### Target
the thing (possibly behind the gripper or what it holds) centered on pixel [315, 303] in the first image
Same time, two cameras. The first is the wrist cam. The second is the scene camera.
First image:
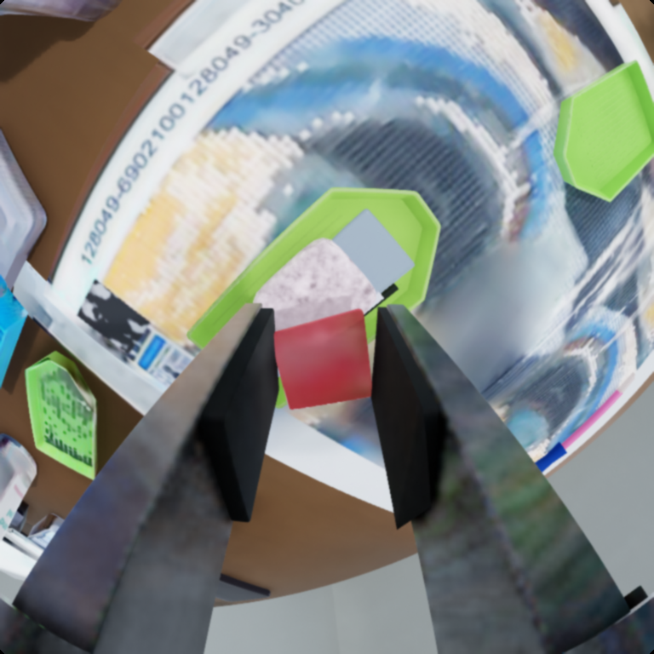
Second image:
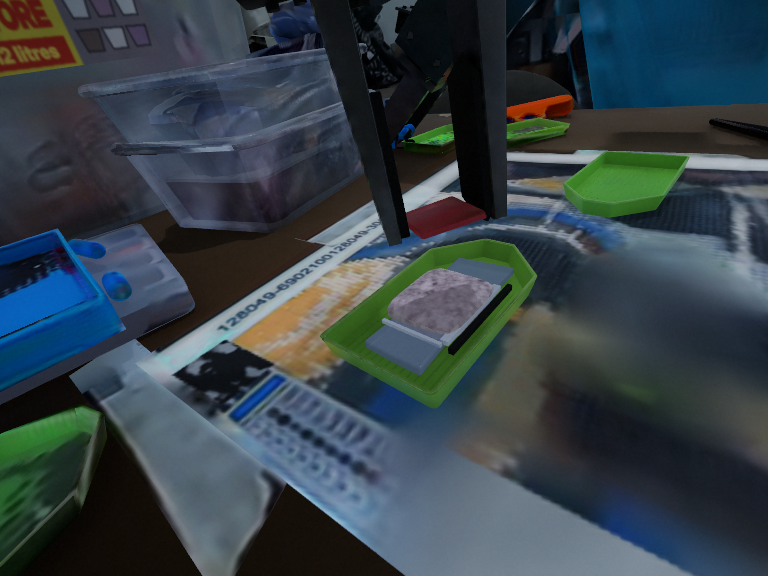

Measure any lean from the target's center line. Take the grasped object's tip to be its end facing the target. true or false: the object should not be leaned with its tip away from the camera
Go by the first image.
true
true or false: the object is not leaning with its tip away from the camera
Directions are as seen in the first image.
false
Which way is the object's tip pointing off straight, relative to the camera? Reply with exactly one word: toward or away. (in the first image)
away
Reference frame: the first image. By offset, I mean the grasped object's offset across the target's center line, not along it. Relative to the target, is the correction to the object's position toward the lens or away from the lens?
Toward the lens
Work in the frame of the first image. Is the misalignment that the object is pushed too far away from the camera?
Yes
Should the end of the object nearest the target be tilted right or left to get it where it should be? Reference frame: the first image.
left
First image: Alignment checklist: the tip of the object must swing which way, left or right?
left
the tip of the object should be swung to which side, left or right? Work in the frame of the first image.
left
